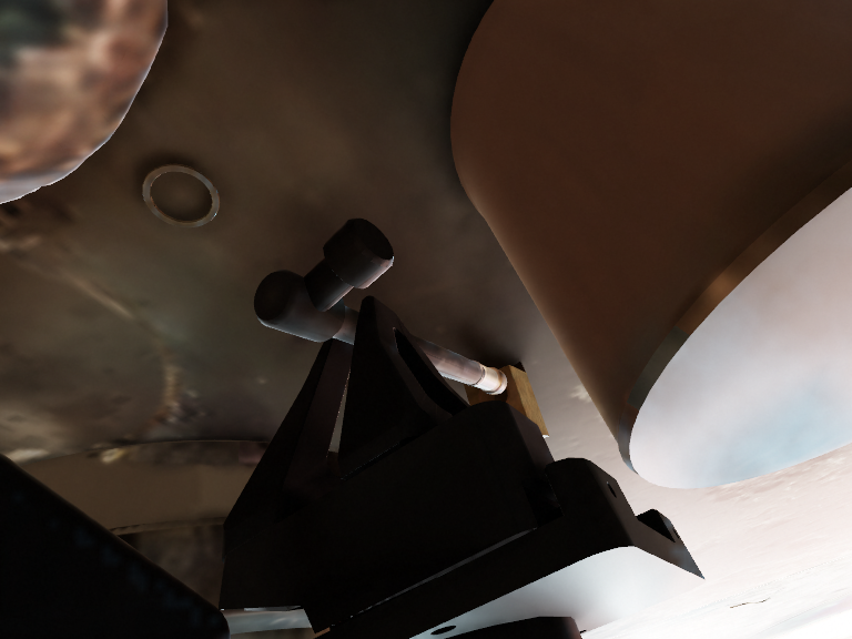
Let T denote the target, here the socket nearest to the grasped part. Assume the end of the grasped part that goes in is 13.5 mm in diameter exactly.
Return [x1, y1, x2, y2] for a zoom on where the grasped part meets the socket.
[440, 330, 560, 450]
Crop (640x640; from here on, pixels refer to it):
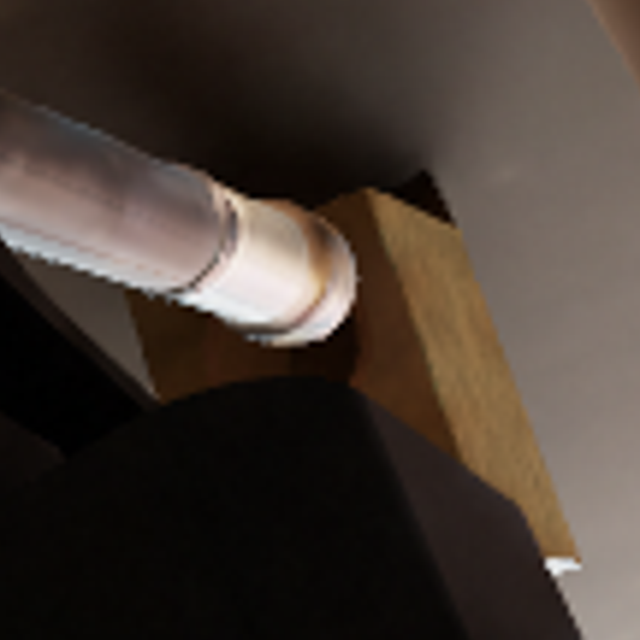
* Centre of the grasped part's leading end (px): [298, 281]
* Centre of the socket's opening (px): [286, 346]
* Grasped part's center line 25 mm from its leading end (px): [194, 240]
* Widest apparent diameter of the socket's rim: 154 px
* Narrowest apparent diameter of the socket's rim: 143 px
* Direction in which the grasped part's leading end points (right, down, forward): [0.50, 0.26, 0.83]
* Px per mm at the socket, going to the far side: 9.1
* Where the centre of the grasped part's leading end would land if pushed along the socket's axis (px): [335, 294]
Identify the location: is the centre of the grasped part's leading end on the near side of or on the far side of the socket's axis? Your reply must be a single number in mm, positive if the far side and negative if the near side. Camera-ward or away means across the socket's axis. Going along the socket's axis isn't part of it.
-3
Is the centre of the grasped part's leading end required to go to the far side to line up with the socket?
Yes
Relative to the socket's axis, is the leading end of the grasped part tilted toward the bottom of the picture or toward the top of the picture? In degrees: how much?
Down, 1°
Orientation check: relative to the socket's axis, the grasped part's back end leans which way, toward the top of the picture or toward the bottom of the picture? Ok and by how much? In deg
Up, 1°
